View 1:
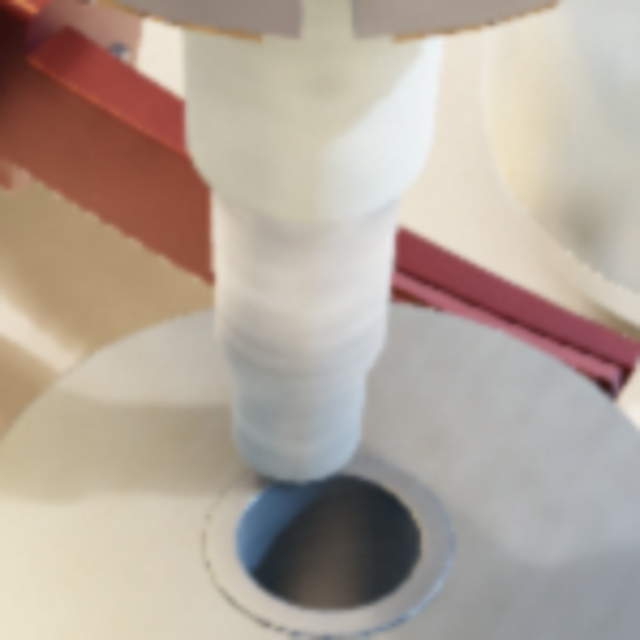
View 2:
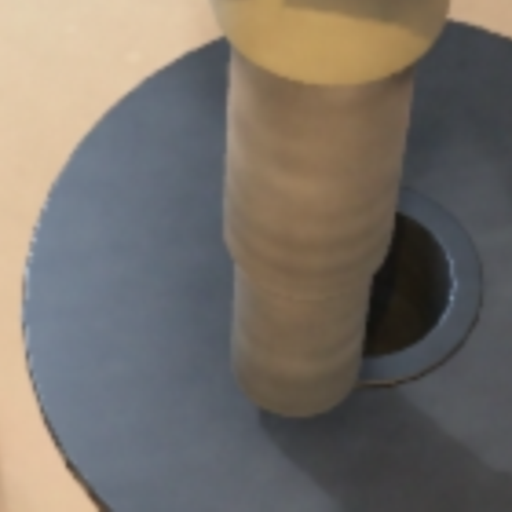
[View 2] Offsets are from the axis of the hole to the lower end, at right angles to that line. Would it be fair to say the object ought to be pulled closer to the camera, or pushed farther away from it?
pushed

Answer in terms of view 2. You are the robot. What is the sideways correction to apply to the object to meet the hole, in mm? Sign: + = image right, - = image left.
+5.7 mm

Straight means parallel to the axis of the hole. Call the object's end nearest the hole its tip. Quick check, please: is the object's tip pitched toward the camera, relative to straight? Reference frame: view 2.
Yes

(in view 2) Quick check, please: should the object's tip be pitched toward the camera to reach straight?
No

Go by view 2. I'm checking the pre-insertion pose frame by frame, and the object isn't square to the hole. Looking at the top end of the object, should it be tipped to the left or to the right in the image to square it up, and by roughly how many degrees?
To the left, about 4.0°

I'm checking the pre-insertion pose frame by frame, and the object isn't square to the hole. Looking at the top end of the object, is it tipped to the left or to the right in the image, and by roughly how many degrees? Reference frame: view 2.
To the right, about 4.0°
